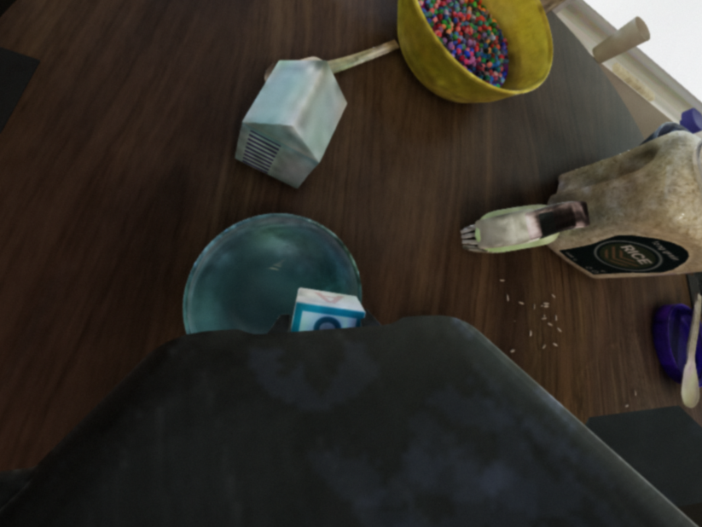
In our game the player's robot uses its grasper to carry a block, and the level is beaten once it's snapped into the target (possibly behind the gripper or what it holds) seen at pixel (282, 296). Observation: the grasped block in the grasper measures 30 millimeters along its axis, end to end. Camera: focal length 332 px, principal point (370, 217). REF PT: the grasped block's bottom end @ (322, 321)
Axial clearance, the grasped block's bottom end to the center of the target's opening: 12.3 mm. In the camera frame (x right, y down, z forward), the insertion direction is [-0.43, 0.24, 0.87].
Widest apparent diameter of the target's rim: 178 px
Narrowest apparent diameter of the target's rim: 165 px
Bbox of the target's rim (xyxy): [187, 216, 359, 386]
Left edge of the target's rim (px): (187, 295)
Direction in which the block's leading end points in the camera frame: [-0.17, 0.01, 0.99]
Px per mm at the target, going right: 2.0
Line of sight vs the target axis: 11 deg
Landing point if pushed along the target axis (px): (315, 320)

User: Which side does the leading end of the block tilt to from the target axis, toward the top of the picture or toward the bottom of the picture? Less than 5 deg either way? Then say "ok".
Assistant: Up

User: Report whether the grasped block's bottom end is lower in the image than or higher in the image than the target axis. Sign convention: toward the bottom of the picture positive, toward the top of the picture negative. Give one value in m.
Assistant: 0.012

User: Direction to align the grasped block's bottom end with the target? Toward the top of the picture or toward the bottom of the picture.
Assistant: Up

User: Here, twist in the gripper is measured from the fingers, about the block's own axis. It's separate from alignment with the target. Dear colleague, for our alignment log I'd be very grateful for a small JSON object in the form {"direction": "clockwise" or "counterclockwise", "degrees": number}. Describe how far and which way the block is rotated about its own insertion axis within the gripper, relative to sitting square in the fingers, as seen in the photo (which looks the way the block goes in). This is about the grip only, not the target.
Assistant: {"direction": "clockwise", "degrees": 12}

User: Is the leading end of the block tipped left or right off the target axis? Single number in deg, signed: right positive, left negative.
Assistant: 15

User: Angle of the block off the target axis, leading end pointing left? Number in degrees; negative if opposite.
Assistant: -15

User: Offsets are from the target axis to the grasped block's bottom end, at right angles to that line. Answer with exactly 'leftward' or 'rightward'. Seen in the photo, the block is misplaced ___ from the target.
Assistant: rightward

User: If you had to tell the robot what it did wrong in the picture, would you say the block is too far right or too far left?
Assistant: I'd say it's too far right.
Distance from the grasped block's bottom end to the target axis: 0.022 m
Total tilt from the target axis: 21 deg
